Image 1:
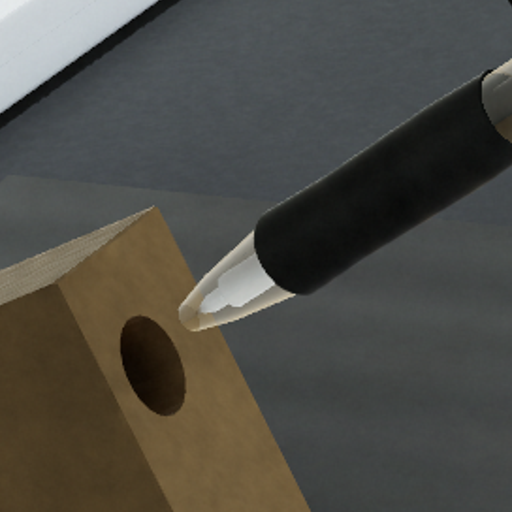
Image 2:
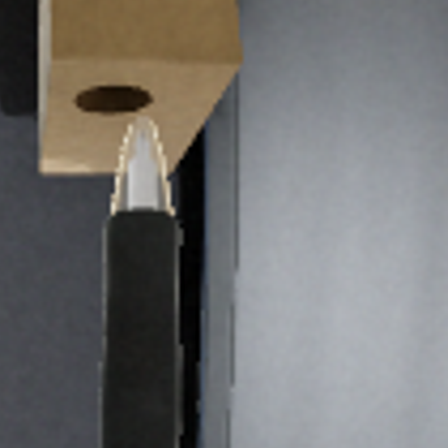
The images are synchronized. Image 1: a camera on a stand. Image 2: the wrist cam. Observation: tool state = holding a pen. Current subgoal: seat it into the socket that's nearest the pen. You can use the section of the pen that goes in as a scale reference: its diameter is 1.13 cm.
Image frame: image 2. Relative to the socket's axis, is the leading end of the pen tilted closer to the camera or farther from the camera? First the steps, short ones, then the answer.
If it were straight, the pen would be seen about 70° from end-on
It's seen about 60° from end-on
Its rear end leans 70 - 60 = 10° closer to the camera, so its leading end points farther from the camera
=> Farther

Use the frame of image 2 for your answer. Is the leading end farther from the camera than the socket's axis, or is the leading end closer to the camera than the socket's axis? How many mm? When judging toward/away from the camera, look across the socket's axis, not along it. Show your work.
Image 2: leading end at (141, 123), socket at (113, 100)
Image 1: leading end at (188, 318), socket at (153, 365)
Let g be the gap along the axis, d the offset away from image 2's camera, and s the offset to the right in image 2
s ≈ 4.5 mm
In image 2 it looks 3.8 mm out along the axis: 0.93 g + 0.37 d - 0.01 s = 3.8
In image 1 it looks -3.8 mm across the axis (down is positive): 0.95 d - 0.31 s = -3.8
Solving: g = 5.1 mm, d = -2.5 mm
=> Closer, 2.5 mm
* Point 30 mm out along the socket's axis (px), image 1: (352, 286)
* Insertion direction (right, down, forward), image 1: [-0.79, 0.30, 0.53]
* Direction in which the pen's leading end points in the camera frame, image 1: [-0.68, 0.42, 0.60]
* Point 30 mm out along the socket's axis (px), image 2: (120, 282)
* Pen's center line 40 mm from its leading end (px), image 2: (141, 373)
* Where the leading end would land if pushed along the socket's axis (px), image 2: (140, 93)
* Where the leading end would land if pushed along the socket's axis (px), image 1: (155, 331)

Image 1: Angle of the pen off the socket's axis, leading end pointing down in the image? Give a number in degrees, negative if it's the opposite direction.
9

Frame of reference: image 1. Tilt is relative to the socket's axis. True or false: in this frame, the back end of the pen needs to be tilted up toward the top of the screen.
False
